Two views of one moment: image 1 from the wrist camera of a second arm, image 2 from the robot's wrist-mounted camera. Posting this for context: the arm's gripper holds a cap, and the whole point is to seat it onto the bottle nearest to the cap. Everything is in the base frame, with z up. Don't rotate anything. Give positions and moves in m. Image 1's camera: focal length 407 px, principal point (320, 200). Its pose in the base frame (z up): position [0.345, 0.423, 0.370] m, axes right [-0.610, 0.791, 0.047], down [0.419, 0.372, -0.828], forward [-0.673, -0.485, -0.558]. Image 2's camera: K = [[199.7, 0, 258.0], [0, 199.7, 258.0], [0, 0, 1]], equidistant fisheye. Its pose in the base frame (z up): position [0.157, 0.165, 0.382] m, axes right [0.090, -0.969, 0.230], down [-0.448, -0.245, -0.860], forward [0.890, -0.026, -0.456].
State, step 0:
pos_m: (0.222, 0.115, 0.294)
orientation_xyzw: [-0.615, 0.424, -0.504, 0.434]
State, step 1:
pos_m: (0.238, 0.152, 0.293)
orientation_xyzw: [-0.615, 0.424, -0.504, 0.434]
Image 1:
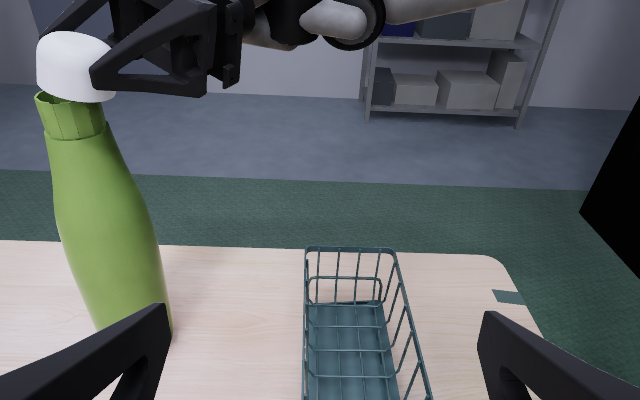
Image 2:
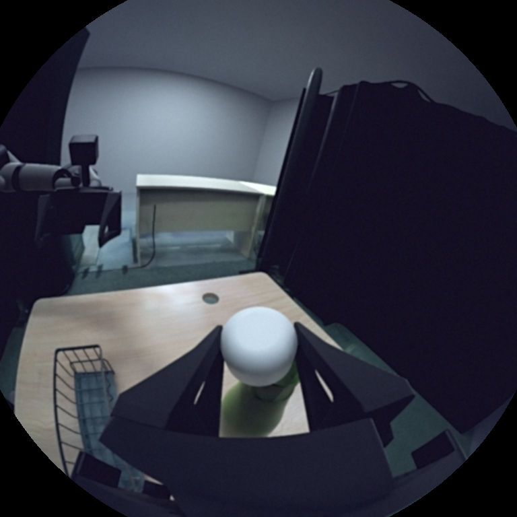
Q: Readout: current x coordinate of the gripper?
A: 0.238 m

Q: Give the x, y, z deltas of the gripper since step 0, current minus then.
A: (0.016, 0.037, -0.001)

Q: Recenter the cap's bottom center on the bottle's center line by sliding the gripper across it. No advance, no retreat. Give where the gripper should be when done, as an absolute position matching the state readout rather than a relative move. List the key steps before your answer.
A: Now at (0.238, 0.152, 0.293)
Move by (0.001, -0.017, 0.000)
x: 0.238 + 0.001 = 0.239
y: 0.152 - 0.017 = 0.135
z: 0.293 + 0.000 = 0.293
Answer: (0.239, 0.135, 0.293)
